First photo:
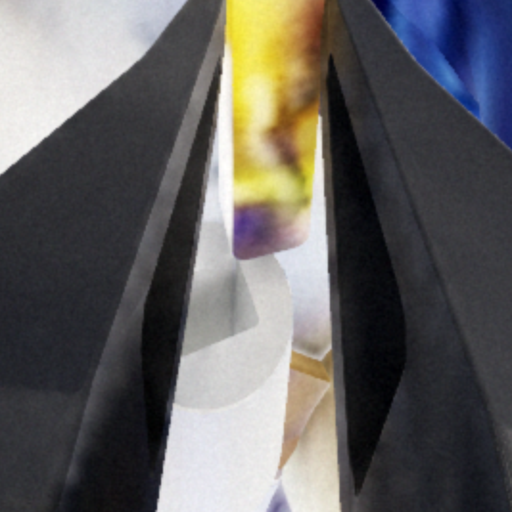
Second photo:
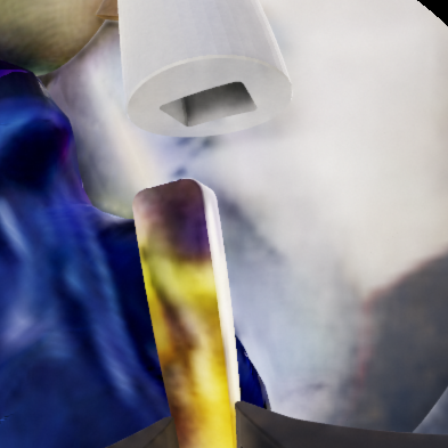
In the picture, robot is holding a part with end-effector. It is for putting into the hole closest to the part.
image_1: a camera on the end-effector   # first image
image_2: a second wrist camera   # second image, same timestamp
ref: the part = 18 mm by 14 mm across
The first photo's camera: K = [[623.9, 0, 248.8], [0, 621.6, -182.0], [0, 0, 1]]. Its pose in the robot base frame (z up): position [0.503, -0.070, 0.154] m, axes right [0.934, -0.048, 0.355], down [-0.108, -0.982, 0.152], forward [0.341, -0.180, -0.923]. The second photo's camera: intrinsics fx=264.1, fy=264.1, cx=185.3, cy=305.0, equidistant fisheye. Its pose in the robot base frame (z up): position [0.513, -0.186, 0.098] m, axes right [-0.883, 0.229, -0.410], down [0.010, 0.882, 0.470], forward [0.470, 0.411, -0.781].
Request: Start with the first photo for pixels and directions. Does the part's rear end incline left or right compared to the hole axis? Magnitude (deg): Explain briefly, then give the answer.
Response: Leading end at (263, 226)
50 mm back along its center line: (268, 59)
If it were straight, that would be at (273, 55)
The difference has a component of 5.2 px left
At about 5.08 px/mm, that's 5.2 / 5.08 = 1.0 mm
Its rear end leans asin(1.0 / 50) = 1° that way, so its leading end points right
=> 1° left
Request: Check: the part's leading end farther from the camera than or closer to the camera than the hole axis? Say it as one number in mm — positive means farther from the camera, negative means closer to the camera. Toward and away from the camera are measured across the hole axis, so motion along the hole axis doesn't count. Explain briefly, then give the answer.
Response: The first photo: leading end at (263, 226), hole at (208, 304)
The second photo: leading end at (173, 187), hole at (210, 106)
Let g be the gap along the axis, d the offset away from the first photo's camera, and s the offset to the right in the first photo
s ≈ 11.9 mm
In the first photo it looks 13.8 mm out along the axis: 0.49 g + 0.87 d - 0.06 s = 13.8
In the second photo it looks 18.4 mm out along the axis: 0.88 g + 0.48 d - 0.04 s = 18.4
Solving: g = 17.8 mm, d = 6.6 mm
=> +6.6
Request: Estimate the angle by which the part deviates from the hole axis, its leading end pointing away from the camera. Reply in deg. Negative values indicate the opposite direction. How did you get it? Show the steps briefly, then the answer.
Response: Leading end at (263, 226)
50 mm back along its center line: (268, 59)
If it were straight, that would be at (273, 55)
The difference has a component of 3.8 px closer to the camera
At about 3.73 px/mm, that's 3.8 / 3.73 = 1.0 mm
Its rear end leans asin(1.0 / 50) = 1° that way, so its leading end points farther from the camera
=> +1
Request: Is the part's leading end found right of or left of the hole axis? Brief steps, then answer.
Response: Leading end at (263, 226), hole at (208, 304)
Gap along the axis ≈ 18.0 mm
Pushed straight in, it lands at (260, 276)
Its miss has a component of 50.8 px right
Scale that way ≈ 4.27 px/mm
Offset = 50.8 / 4.27 = 11.9 mm
=> right
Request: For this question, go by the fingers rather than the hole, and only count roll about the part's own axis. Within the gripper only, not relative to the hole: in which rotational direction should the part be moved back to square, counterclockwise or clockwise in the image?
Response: Clockwise
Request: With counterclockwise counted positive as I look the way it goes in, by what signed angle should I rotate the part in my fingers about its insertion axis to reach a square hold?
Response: -17°
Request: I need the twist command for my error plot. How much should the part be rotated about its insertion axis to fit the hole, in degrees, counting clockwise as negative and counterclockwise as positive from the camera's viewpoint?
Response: 7°
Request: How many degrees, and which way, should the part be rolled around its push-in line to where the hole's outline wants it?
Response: 7° counterclockwise.
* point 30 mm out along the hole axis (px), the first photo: (209, 215)
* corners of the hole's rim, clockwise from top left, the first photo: (157, 285), (237, 255), (261, 324), (175, 360)
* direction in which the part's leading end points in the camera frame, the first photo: [-0.01, 0.92, 0.40]
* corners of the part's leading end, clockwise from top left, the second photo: (131, 191), (195, 173), (211, 185), (157, 197)
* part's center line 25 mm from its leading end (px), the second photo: (188, 284)
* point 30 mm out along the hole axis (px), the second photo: (229, 226)
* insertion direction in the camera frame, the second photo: [-0.13, -0.96, -0.23]
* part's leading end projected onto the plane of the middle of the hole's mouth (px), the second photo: (164, 124)
